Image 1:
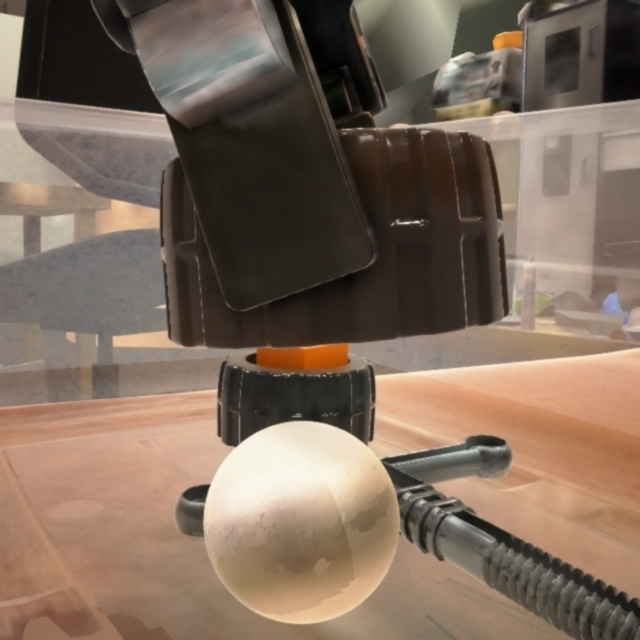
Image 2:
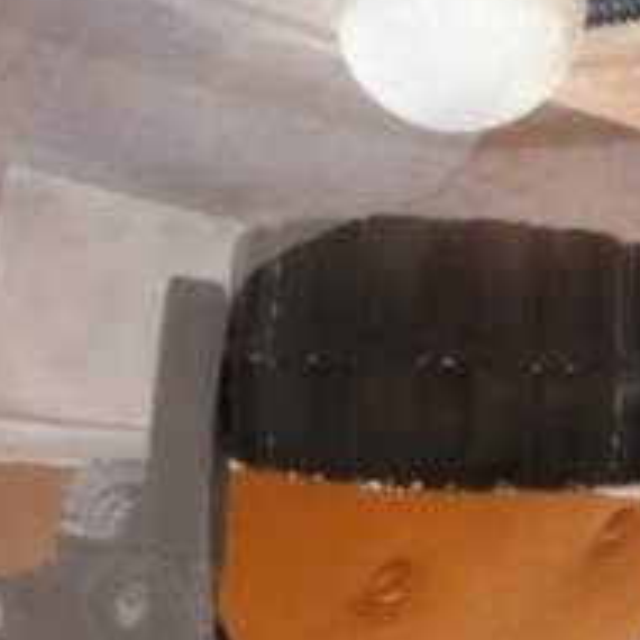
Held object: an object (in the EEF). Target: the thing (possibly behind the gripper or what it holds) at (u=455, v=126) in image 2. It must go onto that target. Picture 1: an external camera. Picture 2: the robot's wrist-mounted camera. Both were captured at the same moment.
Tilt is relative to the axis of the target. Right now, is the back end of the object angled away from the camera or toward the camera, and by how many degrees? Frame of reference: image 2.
Toward the camera, 5.4 degrees
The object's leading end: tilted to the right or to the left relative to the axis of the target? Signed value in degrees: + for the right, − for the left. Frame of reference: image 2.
+0.7
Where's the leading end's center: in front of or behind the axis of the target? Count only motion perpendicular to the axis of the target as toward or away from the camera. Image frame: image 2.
behind
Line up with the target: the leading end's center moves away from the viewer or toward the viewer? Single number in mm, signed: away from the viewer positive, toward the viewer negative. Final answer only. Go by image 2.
-6
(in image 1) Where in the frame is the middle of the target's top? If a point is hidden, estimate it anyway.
(303, 424)
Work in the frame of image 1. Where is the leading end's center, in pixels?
(338, 328)
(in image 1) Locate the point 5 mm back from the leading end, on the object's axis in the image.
(336, 301)
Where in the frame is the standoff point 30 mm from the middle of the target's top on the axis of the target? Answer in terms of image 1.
(306, 263)
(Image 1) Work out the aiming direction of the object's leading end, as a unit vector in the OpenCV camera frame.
[0.08, 0.99, 0.08]
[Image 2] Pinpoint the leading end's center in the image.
(451, 259)
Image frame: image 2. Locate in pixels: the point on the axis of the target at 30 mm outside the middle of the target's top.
(449, 342)
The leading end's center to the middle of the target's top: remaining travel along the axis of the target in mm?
18 mm
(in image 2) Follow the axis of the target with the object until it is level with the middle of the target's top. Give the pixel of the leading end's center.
(455, 135)
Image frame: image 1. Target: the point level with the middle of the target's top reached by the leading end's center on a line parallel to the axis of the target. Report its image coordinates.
(336, 426)
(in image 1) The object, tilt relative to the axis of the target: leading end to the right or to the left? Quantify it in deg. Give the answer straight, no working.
5.5 deg right
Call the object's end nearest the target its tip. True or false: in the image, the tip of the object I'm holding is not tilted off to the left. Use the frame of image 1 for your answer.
True
